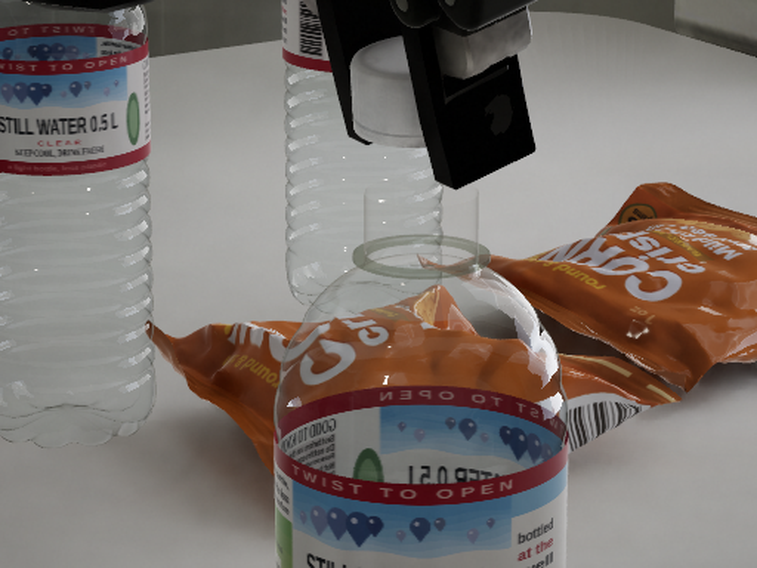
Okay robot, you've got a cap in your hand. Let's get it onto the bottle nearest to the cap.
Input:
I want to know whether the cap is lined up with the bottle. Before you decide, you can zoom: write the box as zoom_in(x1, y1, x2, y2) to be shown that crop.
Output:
zoom_in(230, 60, 550, 380)
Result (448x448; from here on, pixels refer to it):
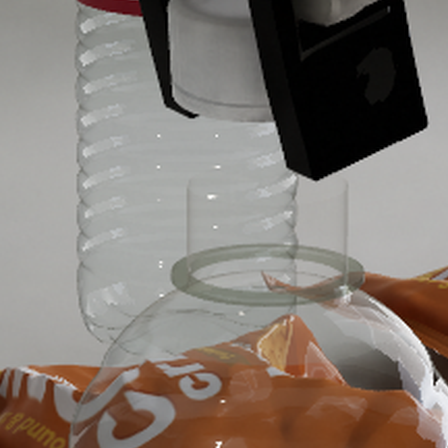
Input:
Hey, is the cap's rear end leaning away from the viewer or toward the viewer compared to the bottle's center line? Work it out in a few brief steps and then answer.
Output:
Leading end at (267, 86)
10 mm back along its center line: (263, 23)
If it were straight, that would be at (267, 20)
The difference has a component of 2.0 px toward the viewer
At about 1.55 px/mm, that's 2.0 / 1.55 = 1.3 mm
Its rear end leans asin(1.3 / 10) = 7° that way, so its leading end points away from the viewer
So: toward
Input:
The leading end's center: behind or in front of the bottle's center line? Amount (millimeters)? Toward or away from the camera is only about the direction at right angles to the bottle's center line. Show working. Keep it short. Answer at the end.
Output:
Leading end at (267, 86), bottle at (267, 268)
Gap along the axis ≈ 30.8 mm
Pushed straight on, it lands at (267, 284)
Its miss has a component of 15.9 px toward the viewer
Scale that way ≈ 1.89 px/mm
Offset = 15.9 / 1.89 = 8.4 mm
So: in front, 8.4 mm
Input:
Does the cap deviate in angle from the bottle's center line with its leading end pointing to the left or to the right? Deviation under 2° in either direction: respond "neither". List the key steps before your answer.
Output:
Leading end at (267, 86)
10 mm back along its center line: (263, 23)
If it were straight, that would be at (267, 20)
The difference has a component of 4.3 px to the left
At about 6.76 px/mm, that's 4.3 / 6.76 = 0.6 mm
Its rear end leans asin(0.6 / 10) = 3° that way, so its leading end points to the right
So: right
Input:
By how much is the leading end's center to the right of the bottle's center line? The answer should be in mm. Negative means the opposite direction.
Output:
0.0
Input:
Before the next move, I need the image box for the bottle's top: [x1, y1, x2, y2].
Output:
[171, 241, 363, 296]
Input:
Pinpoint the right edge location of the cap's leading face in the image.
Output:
(363, 80)
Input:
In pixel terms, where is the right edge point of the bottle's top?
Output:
(365, 268)
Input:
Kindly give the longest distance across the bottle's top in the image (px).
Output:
192 px
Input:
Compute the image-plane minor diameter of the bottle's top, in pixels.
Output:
55 px
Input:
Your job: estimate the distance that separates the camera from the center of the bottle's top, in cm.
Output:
64.5 cm
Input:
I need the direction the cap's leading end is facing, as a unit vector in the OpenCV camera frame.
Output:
[0.07, 0.91, 0.41]
